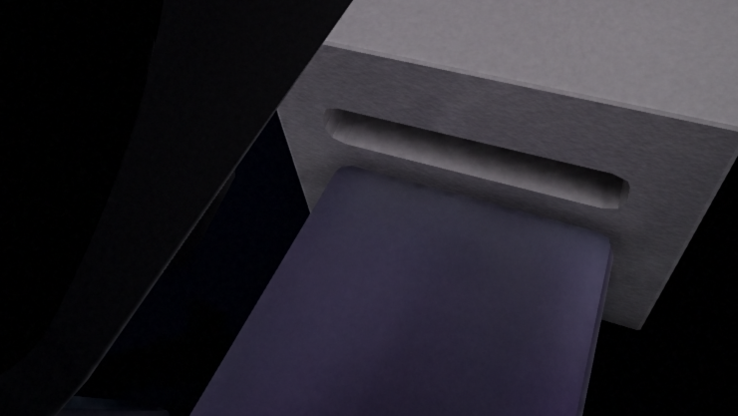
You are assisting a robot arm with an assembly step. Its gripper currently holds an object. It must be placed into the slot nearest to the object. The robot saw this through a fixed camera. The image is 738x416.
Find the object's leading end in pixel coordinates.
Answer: [469, 207]

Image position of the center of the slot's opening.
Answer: [466, 157]

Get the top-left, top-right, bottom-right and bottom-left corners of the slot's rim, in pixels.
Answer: [319, 104], [635, 179], [623, 213], [327, 139]

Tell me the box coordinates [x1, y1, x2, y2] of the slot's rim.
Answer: [319, 104, 635, 213]

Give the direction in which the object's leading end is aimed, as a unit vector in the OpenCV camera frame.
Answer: [0.38, -0.64, 0.66]

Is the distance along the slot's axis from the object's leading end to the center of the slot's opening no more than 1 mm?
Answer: Yes

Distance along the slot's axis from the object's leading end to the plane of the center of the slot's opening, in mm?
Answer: 1 mm

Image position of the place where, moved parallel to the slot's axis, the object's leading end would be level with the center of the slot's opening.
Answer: [470, 204]

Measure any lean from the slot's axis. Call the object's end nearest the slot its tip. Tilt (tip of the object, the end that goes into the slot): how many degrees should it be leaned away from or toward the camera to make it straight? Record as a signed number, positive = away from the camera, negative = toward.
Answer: -10°

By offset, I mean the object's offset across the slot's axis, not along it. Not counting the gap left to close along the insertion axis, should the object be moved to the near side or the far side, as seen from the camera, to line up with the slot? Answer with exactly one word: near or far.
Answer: near

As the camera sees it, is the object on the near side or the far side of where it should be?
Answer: the far side

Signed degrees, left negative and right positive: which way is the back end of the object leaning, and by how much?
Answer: -3°

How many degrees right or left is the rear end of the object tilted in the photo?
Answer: 3° left.

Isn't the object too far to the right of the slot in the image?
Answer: Yes

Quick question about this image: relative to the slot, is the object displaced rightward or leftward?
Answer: It's displaced rightward.
